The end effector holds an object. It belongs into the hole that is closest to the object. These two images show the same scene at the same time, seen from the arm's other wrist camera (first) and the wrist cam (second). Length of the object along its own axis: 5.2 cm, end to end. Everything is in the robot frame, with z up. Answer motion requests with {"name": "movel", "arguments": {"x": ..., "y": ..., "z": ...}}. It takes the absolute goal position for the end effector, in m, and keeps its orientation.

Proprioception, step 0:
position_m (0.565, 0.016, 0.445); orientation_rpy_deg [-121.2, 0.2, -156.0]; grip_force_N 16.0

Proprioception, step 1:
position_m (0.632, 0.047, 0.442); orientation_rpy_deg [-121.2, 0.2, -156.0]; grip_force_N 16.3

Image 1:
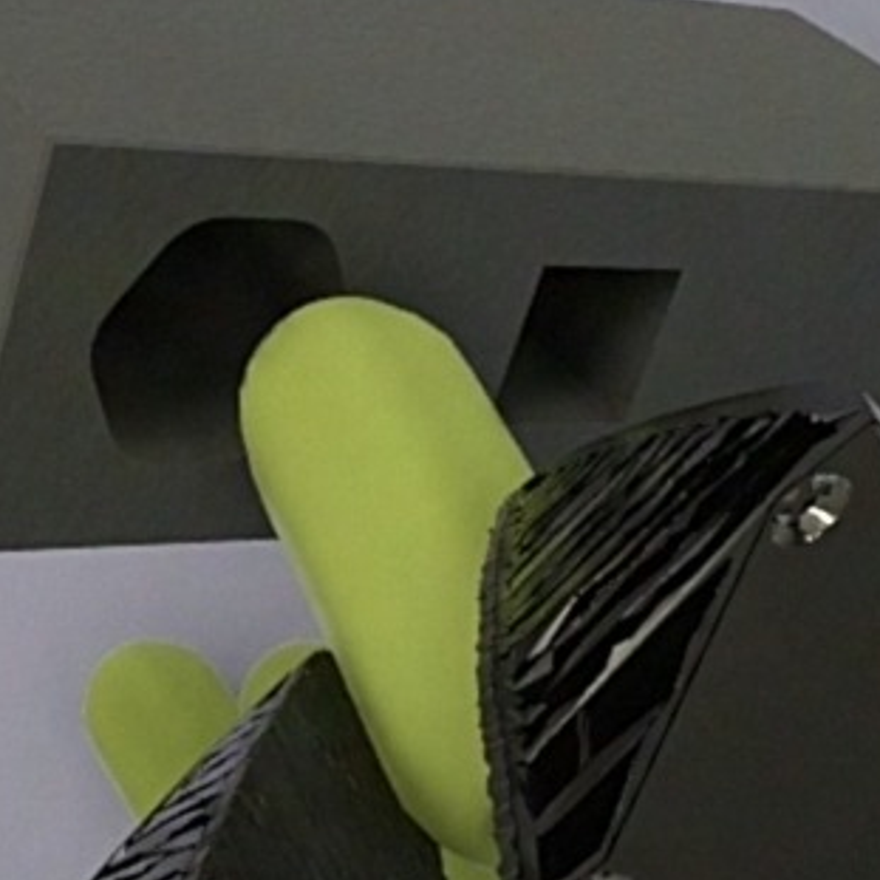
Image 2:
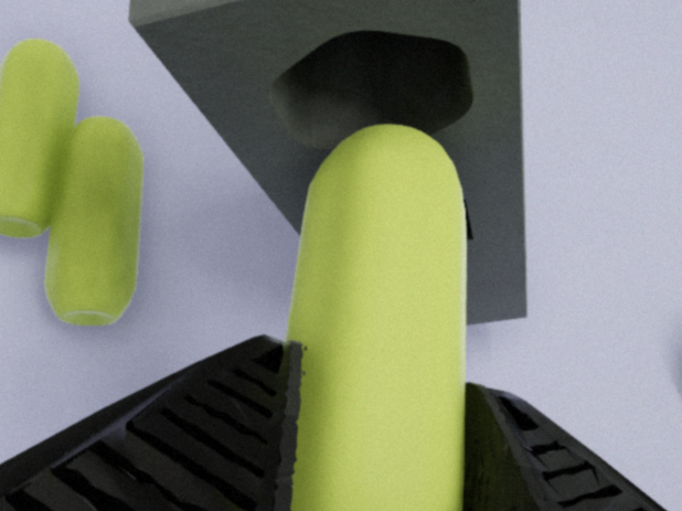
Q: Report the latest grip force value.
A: 16.3 N

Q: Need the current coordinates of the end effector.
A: (0.632, 0.047, 0.442)

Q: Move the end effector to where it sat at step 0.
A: {"name": "movel", "arguments": {"x": 0.565, "y": 0.016, "z": 0.445}}
